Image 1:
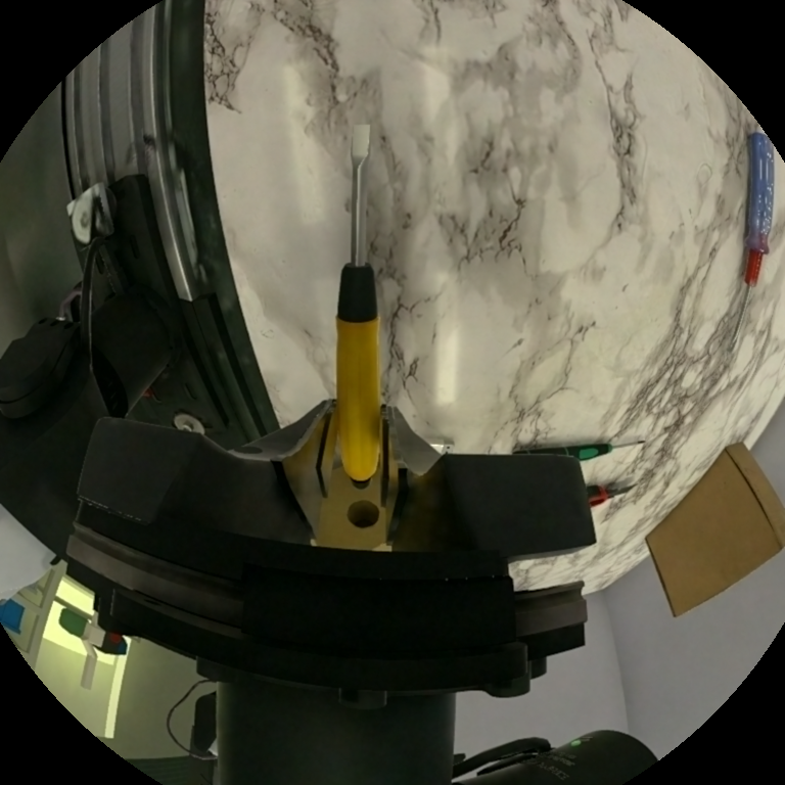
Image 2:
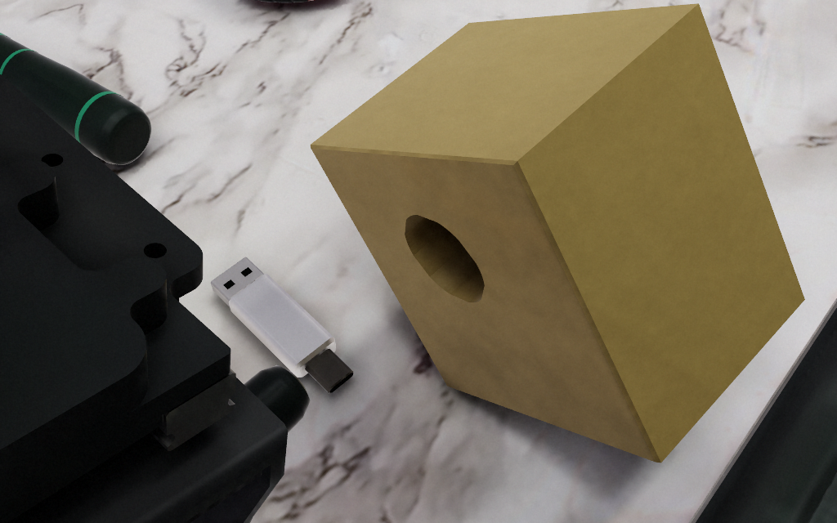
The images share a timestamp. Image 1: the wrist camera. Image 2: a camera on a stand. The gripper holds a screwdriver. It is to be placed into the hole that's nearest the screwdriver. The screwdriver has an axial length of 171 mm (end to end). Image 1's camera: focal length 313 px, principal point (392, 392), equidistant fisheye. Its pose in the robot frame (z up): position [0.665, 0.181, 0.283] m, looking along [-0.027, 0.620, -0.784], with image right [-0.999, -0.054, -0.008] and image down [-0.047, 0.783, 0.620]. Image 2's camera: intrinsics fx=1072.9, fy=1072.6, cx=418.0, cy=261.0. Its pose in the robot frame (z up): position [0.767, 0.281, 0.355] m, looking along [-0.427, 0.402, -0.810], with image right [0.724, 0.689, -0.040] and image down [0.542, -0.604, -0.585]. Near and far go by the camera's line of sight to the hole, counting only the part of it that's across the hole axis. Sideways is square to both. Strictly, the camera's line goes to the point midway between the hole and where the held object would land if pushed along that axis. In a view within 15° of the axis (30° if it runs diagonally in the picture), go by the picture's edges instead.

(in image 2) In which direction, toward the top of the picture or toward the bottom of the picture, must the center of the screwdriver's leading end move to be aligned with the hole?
down
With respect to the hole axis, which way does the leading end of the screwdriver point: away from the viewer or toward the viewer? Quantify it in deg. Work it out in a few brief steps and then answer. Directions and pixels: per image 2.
If it were straight, the screwdriver would be seen about 75° from end-on
It's seen about 76° from end-on
Its back end leans 76 - 75 = 1° away from the viewer, so its leading end points toward the viewer
So: toward, 1 degree
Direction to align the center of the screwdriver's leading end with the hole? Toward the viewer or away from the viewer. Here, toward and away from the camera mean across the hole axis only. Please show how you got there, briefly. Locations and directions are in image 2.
Image 2: leading end at (296, 381), hole at (443, 259)
Image 1: leading end at (361, 484), hole at (363, 513)
Let g be the gap along the axis, d the offset away from image 2's camera, and s the offset downward in image 2
s ≈ -1.3 mm
In image 2 it looks 36.1 mm out along the axis: 0.91 g + 0.42 d = 36.1
In image 1 it looks -0.6 mm across the axis (right is positive): 0.54 d - 0.84 s = -0.6
Solving: g = 41.1 mm, d = -3.1 mm
So: away
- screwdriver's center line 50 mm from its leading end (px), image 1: (359, 421)
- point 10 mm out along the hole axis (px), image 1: (363, 506)
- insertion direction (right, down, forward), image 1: [-0.05, 0.78, 0.62]
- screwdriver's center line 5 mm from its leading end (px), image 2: (276, 398)
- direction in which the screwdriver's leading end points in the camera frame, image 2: [0.69, -0.62, 0.39]
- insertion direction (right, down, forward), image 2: [0.69, -0.60, 0.40]
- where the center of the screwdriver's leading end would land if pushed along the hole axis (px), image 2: (444, 250)
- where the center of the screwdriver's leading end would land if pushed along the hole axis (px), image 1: (362, 517)
